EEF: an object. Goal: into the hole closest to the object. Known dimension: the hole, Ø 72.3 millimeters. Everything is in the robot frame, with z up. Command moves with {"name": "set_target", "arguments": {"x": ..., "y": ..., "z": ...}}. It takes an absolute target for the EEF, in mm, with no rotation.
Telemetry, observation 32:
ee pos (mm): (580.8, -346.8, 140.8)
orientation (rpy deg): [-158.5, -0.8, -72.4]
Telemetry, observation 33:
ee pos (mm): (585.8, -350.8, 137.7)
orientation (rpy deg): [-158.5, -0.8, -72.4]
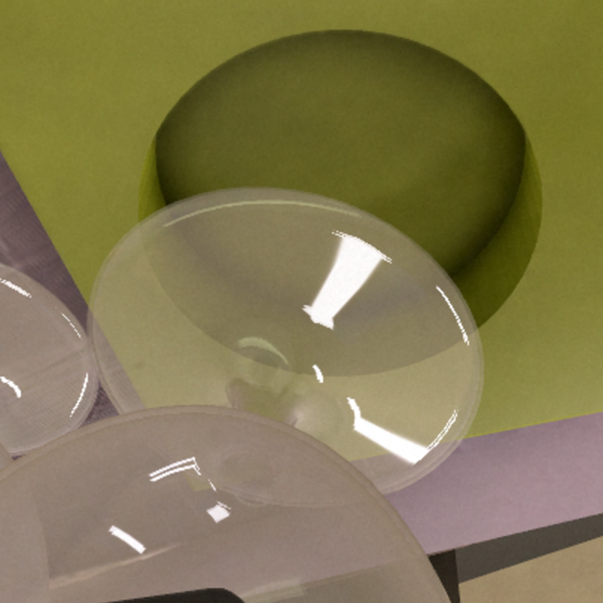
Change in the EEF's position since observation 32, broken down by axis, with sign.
(5.0, -4.0, -3.1)
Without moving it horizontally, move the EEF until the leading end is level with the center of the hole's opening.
{"name": "set_target", "arguments": {"x": 585.8, "y": -350.8, "z": 110.7}}
